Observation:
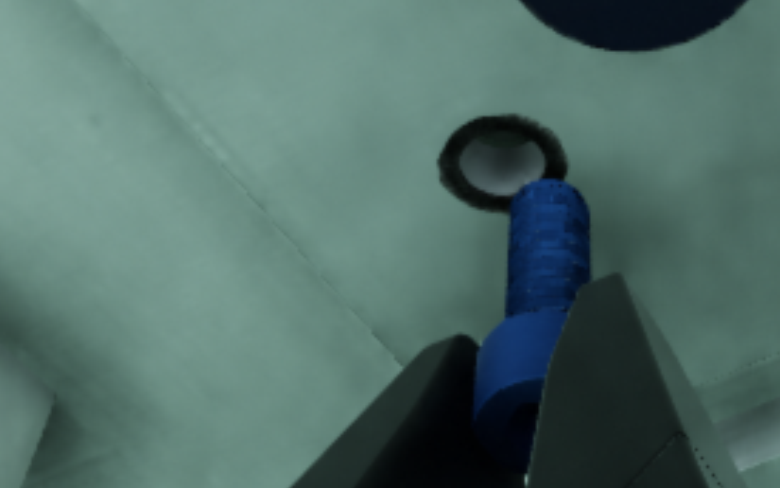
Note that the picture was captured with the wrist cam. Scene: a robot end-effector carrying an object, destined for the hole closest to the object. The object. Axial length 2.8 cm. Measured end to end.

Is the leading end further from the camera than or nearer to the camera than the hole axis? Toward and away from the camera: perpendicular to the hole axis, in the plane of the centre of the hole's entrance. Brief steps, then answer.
Leading end at (549, 209), hole at (502, 166)
Gap along the axis ≈ 4.6 mm
Pushed straight in, it lands at (549, 180)
Its miss has a component of 14.5 px further from the camera
Scale that way ≈ 7.77 px/mm
Offset = 14.5 / 7.77 = 1.9 mm
Answer: Further
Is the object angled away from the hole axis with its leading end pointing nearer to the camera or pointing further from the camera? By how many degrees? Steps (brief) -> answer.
If it were straight, the object would be seen about 40° from end-on
It's seen about 40° from end-on
Its rear end leans 40 - 40 = 0°
Answer: 0°
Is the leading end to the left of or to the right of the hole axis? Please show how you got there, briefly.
Leading end at (549, 209), hole at (502, 166)
Gap along the axis ≈ 4.6 mm
Pushed straight in, it lands at (549, 180)
Its miss has a component of 47.0 px to the right
Scale that way ≈ 9.86 px/mm
Offset = 47.0 / 9.86 = 4.8 mm
Answer: Right
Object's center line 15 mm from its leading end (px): (548, 318)
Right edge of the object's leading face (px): (589, 210)
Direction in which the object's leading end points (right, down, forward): [-0.04, -0.55, 0.83]
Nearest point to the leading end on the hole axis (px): (501, 195)
